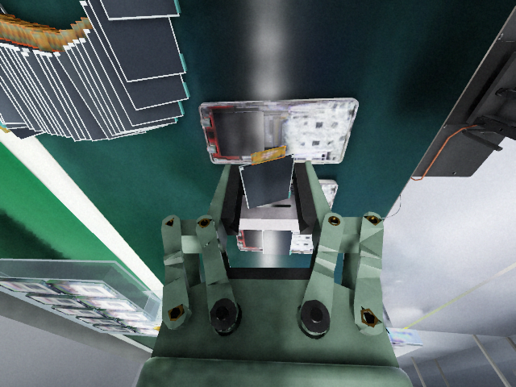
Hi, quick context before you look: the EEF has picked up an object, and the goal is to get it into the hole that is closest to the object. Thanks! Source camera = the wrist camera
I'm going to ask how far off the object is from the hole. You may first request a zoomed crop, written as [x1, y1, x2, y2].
[210, 120, 320, 230]
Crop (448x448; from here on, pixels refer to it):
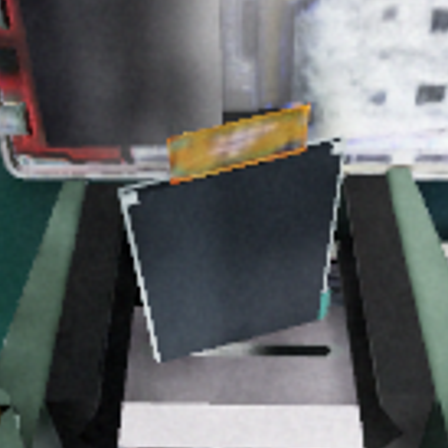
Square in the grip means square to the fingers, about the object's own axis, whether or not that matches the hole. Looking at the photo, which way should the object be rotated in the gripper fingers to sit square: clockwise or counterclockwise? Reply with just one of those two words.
clockwise
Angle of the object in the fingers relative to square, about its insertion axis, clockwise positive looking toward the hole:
-16°
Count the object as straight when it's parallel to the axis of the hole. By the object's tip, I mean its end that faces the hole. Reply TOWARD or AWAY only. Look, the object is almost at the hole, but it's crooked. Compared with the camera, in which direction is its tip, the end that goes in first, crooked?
TOWARD
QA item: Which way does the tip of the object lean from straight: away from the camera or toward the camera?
The tip leans 9° toward the camera.
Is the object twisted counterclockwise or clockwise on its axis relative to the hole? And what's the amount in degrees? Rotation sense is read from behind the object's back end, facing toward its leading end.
counterclockwise, 18°
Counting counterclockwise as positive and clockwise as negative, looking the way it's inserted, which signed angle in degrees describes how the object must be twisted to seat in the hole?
-18°
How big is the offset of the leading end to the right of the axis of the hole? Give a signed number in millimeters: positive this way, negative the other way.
+0.7
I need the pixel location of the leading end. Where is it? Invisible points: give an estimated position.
[243, 338]
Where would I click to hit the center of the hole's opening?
[241, 350]
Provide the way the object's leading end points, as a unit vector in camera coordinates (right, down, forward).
[0.08, 0.55, 0.83]
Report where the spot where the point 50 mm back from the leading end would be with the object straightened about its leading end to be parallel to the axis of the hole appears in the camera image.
[237, 238]
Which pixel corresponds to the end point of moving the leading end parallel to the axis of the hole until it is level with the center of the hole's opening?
[243, 340]
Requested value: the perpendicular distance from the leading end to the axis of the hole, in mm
2.6 mm
